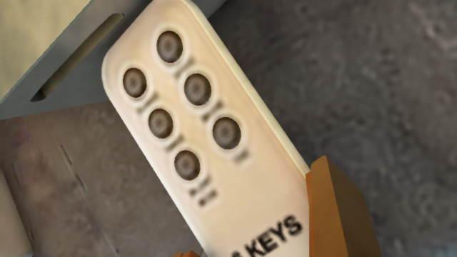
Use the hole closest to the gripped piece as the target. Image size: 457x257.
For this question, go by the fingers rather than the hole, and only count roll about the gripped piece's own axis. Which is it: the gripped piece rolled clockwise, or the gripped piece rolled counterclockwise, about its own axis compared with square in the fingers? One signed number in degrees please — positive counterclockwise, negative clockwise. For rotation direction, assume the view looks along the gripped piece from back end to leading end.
7
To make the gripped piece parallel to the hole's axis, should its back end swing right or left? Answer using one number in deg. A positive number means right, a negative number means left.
1
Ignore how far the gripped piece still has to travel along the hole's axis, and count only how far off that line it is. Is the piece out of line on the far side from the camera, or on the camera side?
On the camera side, 4 mm.
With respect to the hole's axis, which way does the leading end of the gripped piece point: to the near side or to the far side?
far side
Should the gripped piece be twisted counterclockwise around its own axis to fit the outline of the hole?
no
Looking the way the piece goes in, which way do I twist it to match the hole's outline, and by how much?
Clockwise, 6°
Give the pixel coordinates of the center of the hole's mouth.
[74, 59]
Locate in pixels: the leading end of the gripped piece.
[132, 26]
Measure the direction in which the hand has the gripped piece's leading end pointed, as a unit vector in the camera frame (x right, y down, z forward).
[-0.55, -0.82, 0.16]
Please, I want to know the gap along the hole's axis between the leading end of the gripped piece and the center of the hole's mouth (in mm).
3
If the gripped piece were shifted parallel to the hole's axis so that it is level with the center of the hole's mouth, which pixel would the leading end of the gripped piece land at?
[127, 18]
